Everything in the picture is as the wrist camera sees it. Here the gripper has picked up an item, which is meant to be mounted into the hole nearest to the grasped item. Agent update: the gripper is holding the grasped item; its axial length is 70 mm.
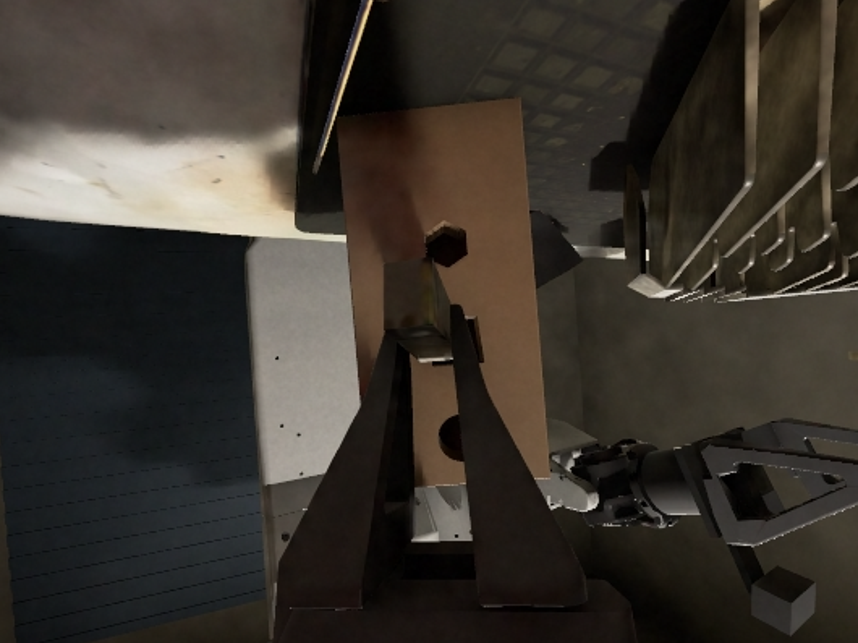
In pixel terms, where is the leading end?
(438, 341)
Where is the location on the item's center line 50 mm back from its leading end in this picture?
(418, 312)
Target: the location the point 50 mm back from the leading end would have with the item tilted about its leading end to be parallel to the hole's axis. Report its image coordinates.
(438, 338)
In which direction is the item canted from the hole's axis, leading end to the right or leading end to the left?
Right
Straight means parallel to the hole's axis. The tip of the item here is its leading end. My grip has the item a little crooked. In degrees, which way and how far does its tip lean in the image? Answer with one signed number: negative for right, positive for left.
-6.8°
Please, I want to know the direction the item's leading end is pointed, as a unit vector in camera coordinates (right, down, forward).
[0.15, 0.14, 0.98]
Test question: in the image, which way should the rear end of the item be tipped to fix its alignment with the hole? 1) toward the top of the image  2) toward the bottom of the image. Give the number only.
2
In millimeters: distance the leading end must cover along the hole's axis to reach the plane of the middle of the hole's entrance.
Can't tell exactly when looking along the axis: roughly 0 to 17 mm. A look from the side would help.
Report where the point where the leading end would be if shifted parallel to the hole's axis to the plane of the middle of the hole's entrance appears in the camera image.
(438, 342)
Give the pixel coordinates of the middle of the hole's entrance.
(453, 341)
